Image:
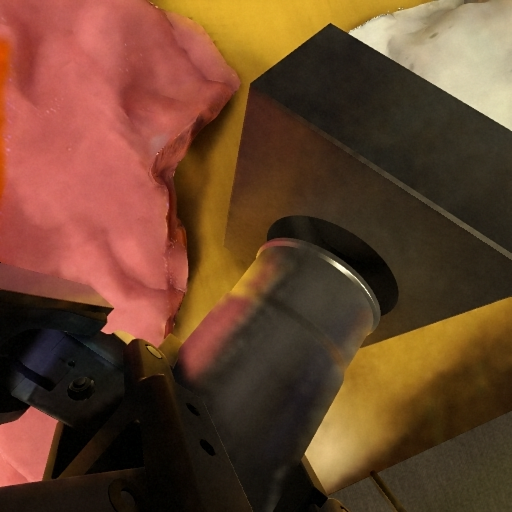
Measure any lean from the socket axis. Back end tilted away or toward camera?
toward

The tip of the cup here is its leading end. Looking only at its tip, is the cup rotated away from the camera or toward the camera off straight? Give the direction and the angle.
Away from the camera, 2°

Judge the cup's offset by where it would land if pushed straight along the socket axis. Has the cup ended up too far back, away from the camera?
Yes

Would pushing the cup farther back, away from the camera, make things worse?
Yes

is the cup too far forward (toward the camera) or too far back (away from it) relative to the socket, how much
too far back, 2.5 mm
